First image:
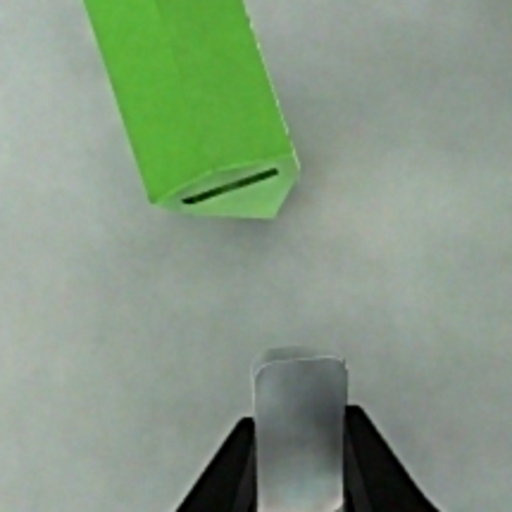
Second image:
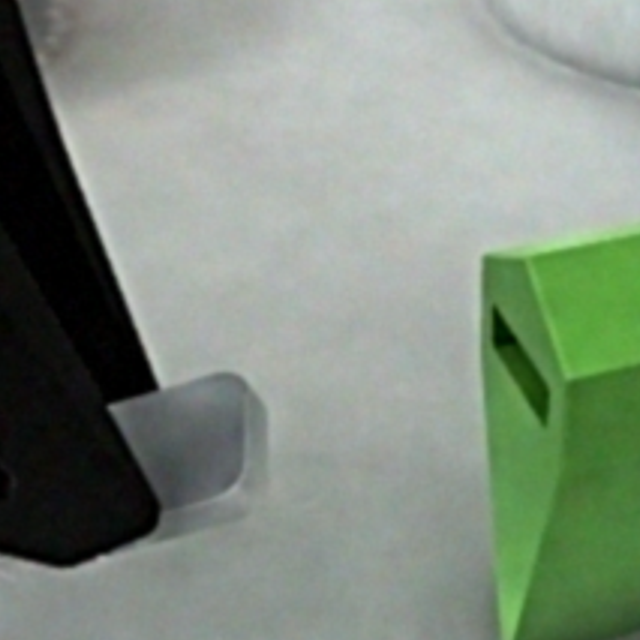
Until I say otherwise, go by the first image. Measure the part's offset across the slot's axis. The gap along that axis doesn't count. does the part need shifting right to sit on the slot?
no

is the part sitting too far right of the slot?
yes

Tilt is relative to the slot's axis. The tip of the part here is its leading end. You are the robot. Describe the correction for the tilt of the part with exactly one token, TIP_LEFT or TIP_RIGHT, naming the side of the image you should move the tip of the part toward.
TIP_LEFT

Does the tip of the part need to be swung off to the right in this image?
No.

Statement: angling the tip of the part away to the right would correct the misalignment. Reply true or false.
false

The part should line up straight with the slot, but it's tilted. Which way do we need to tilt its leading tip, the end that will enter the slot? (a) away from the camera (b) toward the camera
a

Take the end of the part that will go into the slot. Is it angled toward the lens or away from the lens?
Toward the lens
